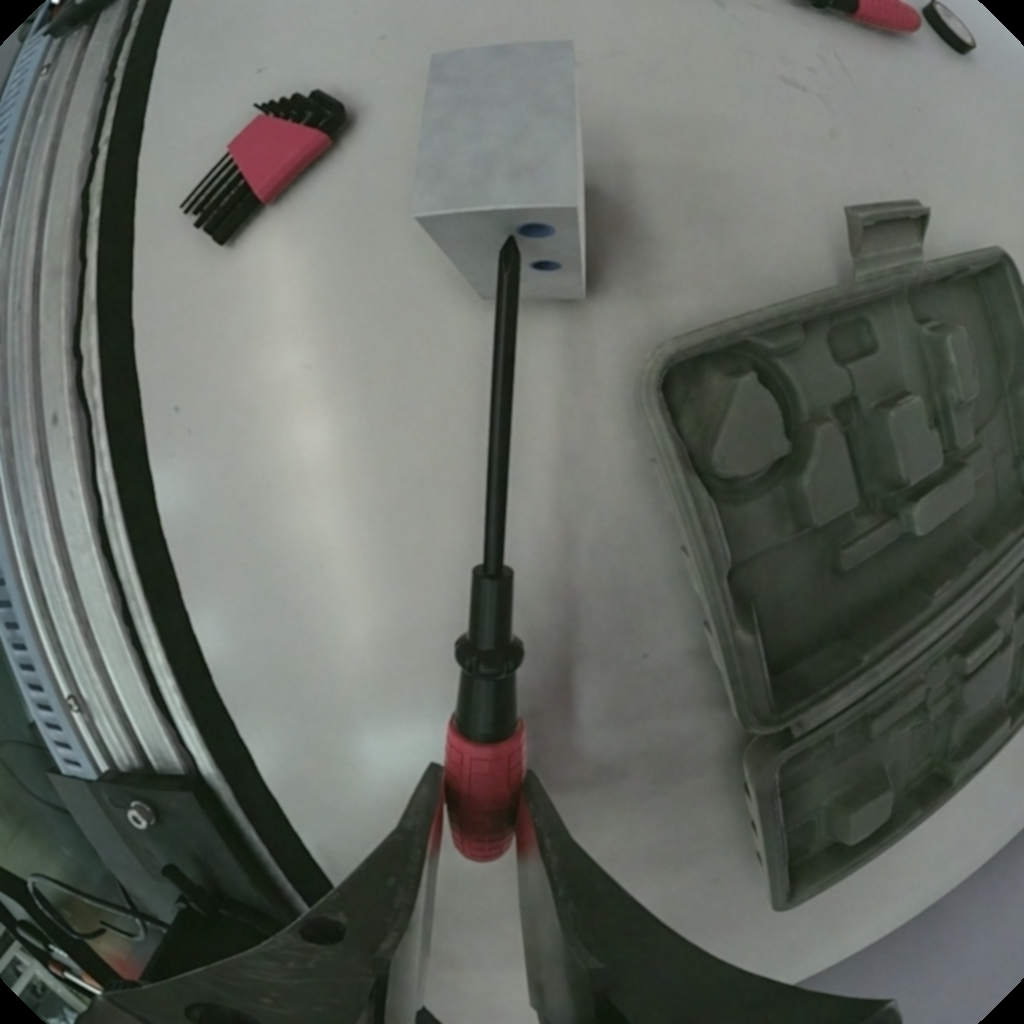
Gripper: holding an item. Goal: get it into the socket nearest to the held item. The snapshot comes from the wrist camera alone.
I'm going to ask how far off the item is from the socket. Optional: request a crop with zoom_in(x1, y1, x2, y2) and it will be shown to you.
zoom_in(400, 160, 610, 370)
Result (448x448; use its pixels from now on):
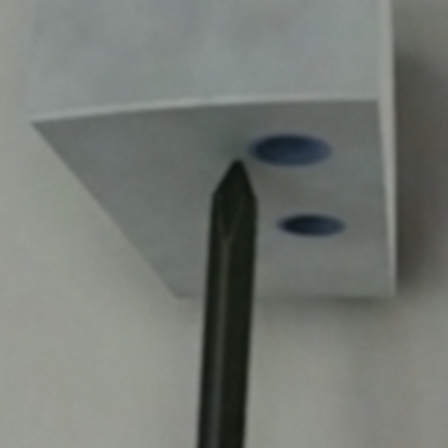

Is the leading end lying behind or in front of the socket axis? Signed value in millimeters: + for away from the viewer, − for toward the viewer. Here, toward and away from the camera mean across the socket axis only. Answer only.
+2.1

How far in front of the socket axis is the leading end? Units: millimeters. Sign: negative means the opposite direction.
-2.1

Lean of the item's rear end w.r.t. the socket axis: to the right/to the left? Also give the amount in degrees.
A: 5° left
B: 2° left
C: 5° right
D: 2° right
B

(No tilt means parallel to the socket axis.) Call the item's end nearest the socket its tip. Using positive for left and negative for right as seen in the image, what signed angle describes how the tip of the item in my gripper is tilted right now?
-2°

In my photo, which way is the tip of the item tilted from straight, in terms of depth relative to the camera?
Toward the camera

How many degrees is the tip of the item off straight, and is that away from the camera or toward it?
8°, toward the camera

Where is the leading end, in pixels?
(237, 160)

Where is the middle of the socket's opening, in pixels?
(289, 150)

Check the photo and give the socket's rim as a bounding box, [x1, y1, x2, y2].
[254, 136, 323, 164]

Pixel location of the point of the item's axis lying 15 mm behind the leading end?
(227, 321)

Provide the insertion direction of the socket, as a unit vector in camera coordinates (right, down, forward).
[0.03, -0.99, -0.15]

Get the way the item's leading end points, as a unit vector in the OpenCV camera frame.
[0.06, -0.96, -0.29]

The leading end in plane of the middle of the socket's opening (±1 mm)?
Yes

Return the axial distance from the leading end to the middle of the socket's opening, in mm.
0.2

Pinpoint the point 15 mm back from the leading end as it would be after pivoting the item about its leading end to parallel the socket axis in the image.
(232, 316)

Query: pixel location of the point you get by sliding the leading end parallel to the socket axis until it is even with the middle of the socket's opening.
(237, 158)
